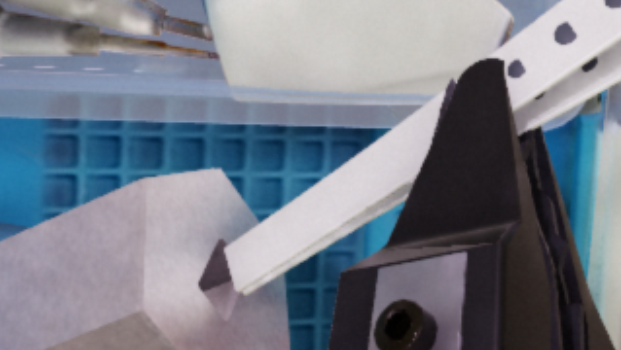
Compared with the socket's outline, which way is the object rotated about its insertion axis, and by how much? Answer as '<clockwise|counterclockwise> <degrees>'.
counterclockwise 32.9

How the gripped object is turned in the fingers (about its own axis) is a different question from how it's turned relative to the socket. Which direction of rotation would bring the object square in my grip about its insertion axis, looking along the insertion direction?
Clockwise

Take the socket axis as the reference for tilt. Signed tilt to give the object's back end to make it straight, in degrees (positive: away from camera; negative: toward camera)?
-5.5°

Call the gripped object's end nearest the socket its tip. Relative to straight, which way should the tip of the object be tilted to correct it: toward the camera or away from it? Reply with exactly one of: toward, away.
away

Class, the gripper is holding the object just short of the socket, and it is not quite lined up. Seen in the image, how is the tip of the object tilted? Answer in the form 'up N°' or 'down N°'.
down 10.4°
